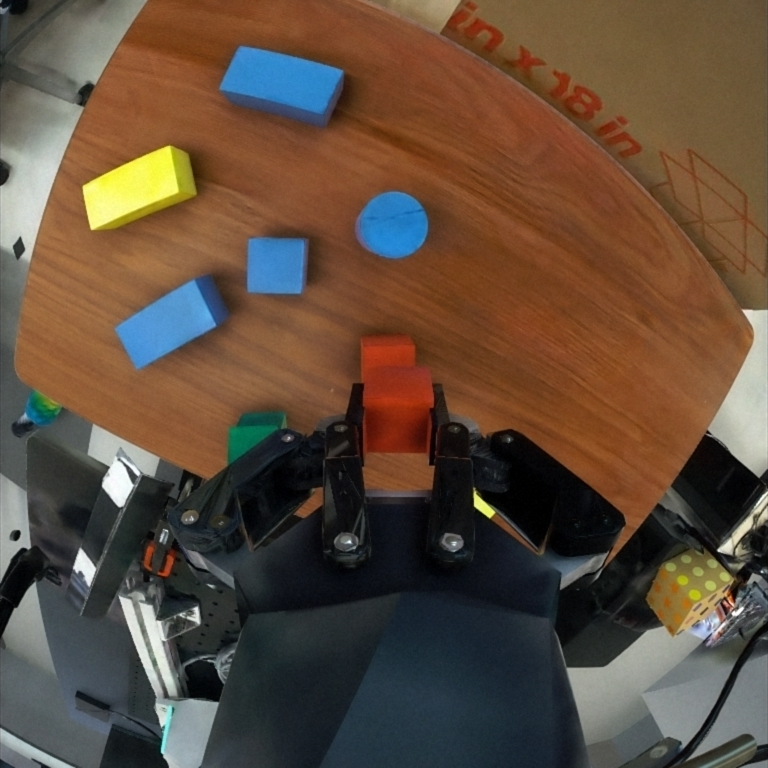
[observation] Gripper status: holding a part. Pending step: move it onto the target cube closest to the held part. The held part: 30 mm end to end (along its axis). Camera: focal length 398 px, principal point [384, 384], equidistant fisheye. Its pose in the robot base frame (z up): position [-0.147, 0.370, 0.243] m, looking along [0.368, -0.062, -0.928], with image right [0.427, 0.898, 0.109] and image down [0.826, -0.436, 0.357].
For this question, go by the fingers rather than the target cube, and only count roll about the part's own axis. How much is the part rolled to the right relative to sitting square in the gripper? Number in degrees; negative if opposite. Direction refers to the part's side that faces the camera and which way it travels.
+1
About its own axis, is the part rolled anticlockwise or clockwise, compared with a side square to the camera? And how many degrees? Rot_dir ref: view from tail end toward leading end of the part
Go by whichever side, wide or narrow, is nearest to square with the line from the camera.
2 deg clockwise
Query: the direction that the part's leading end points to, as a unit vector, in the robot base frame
[-0.08, 0.18, -0.98]
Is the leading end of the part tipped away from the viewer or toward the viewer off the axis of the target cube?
toward
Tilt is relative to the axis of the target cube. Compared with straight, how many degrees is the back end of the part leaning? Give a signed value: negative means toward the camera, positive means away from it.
+6°
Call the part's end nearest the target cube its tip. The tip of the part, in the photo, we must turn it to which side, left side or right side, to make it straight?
left
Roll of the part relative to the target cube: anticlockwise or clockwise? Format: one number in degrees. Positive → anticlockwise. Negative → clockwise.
0
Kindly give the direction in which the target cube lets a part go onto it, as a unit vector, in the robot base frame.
[0.00, 0.00, -1.00]
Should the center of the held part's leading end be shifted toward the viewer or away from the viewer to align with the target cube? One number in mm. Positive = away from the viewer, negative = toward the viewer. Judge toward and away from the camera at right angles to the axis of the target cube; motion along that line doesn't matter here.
-1
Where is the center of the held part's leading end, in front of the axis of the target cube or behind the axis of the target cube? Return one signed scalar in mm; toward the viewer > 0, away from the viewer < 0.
-1
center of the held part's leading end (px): [397, 391]
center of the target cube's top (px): [389, 371]
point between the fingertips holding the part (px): [397, 401]
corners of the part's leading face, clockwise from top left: [366, 365], [429, 366], [425, 416], [367, 415]
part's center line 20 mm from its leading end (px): [397, 414]
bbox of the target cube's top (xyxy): [362, 344, 416, 397]
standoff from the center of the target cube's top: 28 mm
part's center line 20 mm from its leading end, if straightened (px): [403, 408]
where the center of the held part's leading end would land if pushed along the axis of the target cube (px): [390, 372]
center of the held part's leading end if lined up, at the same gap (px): [396, 390]
